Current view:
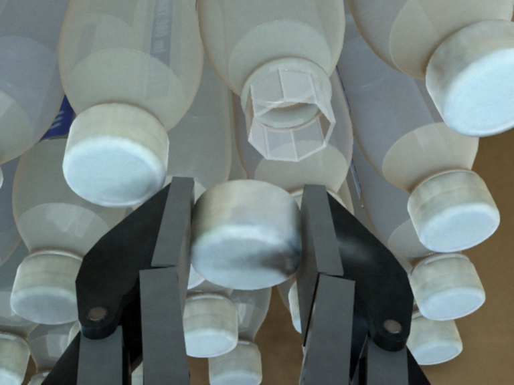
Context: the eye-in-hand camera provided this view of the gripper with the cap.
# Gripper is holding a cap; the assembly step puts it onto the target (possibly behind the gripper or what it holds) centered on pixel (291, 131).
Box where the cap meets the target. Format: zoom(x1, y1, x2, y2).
zoom(130, 70, 380, 320)
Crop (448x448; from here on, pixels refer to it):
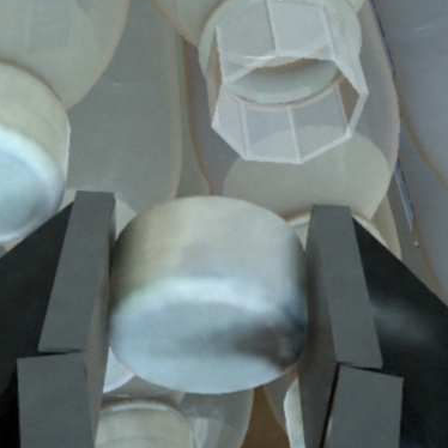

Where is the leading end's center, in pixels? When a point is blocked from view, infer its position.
(209, 257)

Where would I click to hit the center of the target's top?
(289, 109)

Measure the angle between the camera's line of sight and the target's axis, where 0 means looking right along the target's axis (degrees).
43

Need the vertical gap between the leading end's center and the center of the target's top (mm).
17.7

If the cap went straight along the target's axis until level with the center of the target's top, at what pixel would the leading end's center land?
(202, 182)

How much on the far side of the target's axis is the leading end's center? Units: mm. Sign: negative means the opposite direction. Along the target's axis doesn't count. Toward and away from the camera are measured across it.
14.6

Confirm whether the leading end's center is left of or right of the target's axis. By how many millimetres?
16.9 mm left

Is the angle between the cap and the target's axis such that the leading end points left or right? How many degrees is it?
6° right
